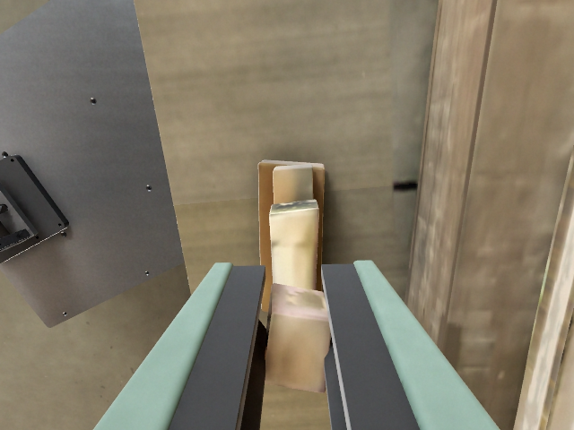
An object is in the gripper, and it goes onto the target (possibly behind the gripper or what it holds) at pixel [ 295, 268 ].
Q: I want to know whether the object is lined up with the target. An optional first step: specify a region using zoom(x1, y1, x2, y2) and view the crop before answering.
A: zoom(200, 80, 540, 420)
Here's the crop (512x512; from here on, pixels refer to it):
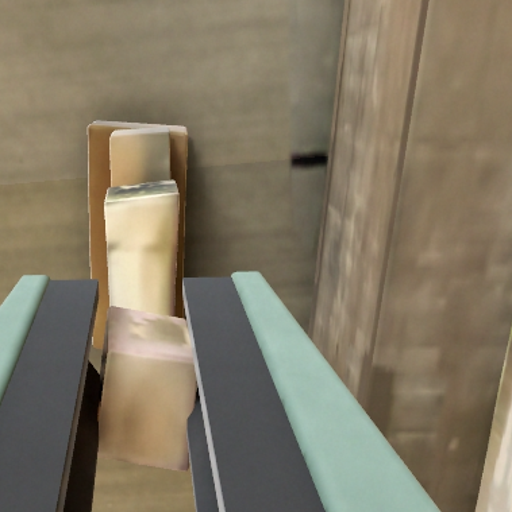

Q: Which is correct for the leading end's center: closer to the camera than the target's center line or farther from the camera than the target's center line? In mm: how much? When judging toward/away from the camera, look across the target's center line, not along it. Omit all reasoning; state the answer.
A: 5.5 mm closer

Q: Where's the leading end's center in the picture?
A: [145, 363]

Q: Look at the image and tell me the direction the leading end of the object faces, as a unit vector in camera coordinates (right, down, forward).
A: [0.02, -0.28, 0.96]

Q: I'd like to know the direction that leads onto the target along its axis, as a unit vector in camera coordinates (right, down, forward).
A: [0.02, -0.28, 0.96]

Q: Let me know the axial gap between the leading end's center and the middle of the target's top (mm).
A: 42.6

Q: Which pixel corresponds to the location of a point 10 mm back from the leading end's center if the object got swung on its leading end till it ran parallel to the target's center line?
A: [145, 402]

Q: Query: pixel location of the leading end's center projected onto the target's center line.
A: [145, 391]

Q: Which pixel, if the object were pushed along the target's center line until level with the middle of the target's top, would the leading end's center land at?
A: [144, 263]
